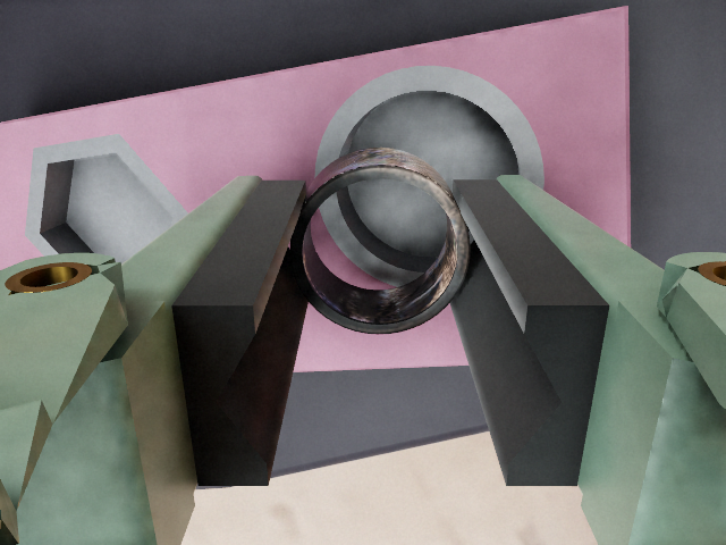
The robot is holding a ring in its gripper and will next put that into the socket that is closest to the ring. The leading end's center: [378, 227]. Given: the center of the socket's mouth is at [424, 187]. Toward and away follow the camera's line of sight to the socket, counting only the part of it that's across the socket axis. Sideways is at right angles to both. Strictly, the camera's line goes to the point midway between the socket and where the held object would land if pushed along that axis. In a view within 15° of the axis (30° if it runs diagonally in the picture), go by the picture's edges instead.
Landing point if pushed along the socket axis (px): [382, 222]
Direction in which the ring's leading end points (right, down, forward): [0.01, -0.38, 0.92]
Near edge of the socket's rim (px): [472, 102]
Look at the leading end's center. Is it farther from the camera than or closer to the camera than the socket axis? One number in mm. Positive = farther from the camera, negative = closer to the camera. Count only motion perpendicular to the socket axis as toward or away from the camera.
10.0
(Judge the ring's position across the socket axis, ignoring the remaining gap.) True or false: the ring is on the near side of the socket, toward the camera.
False
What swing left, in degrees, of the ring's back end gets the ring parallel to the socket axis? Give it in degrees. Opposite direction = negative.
11
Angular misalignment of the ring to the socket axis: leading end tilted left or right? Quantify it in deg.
11 degrees left
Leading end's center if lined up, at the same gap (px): [422, 191]
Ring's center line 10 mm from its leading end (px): [379, 246]
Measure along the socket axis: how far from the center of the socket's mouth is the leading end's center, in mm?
Hard to tell when looking along the axis: about 1 to 13 mm. A side view would help.
